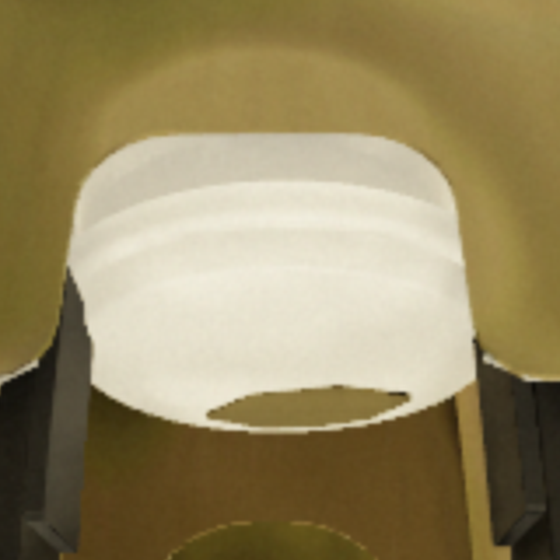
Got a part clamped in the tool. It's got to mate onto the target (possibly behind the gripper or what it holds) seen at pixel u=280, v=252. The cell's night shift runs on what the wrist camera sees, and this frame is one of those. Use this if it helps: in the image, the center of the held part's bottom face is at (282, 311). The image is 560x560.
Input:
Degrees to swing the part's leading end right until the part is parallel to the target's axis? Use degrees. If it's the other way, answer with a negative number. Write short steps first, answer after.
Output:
Leading end at (282, 311)
10 mm back along its center line: (282, 359)
If it were straight, that would be at (282, 356)
The difference has a component of 0.1 px right
At about 5.32 px/mm, that's 0.1 / 5.32 = 0.0 mm
Its back end leans asin(0.0 / 10) = 0° that way
Final answer: 0
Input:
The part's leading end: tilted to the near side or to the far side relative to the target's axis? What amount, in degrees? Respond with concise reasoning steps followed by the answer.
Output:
If it were straight, the part would be seen about 58° from end-on
It's seen about 64° from end-on
Its back end leans 64 - 58 = 6° to the far side, so its leading end points to the near side
Final answer: Near side, 6 degrees
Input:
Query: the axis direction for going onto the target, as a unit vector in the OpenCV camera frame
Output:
[-0.02, -0.87, 0.50]
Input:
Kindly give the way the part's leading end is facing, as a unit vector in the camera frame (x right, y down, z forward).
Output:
[-0.02, -0.92, 0.39]
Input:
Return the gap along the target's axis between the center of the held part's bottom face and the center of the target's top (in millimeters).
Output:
16.5 mm
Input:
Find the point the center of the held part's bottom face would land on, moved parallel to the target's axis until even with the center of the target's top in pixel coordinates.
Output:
(281, 242)
